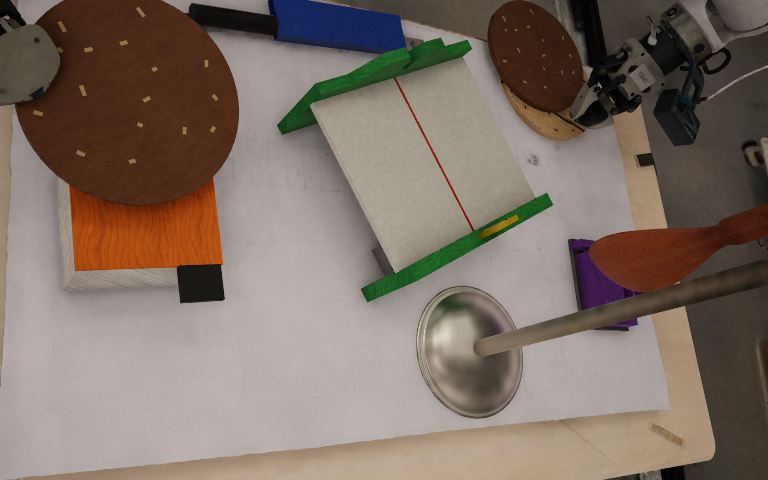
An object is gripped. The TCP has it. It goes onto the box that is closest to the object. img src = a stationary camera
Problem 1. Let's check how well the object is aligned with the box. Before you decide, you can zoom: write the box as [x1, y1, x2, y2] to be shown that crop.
[0, 0, 470, 470]
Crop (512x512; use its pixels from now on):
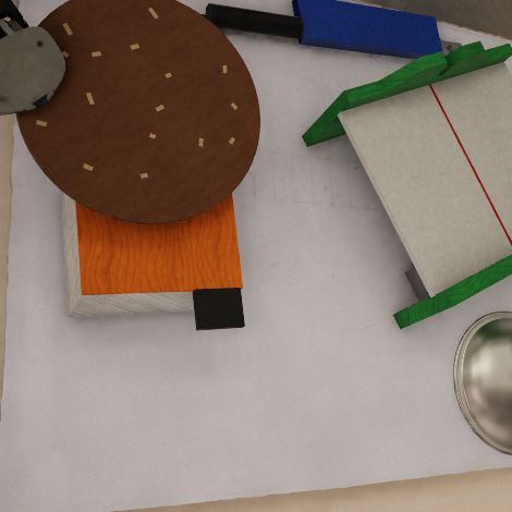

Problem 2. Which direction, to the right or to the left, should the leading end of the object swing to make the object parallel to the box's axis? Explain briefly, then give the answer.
Leading end at (145, 108)
10 mm back along its center line: (148, 105)
If it were straight, that would be at (148, 102)
The difference has a component of 1.8 px to the right
At about 1.51 px/mm, that's 1.8 / 1.51 = 1.2 mm
Its top leans asin(1.2 / 10) = 7° that way, so its leading end points to the left
=> right

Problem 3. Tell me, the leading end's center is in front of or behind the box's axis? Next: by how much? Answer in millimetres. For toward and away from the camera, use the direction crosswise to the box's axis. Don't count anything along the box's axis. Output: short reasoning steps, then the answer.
Leading end at (145, 108), box at (154, 158)
Gap along the axis ≈ 37.2 mm
Pushed straight on, it lands at (134, 130)
Its miss has a component of 16.0 px away from the viewer
Scale that way ≈ 1.16 px/mm
Offset = 16.0 / 1.16 = 13.8 mm
=> 13.8 mm behind

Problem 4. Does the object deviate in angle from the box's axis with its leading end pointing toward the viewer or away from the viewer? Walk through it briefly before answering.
If it were straight, the object would be seen about 30° from end-on
It's seen about 21° from end-on
Its top leans 30 - 21 = 9° toward the viewer, so its leading end points away from the viewer
=> away
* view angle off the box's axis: 27°
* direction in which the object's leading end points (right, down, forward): [-0.56, 0.09, 0.83]
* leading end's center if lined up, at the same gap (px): (166, 138)
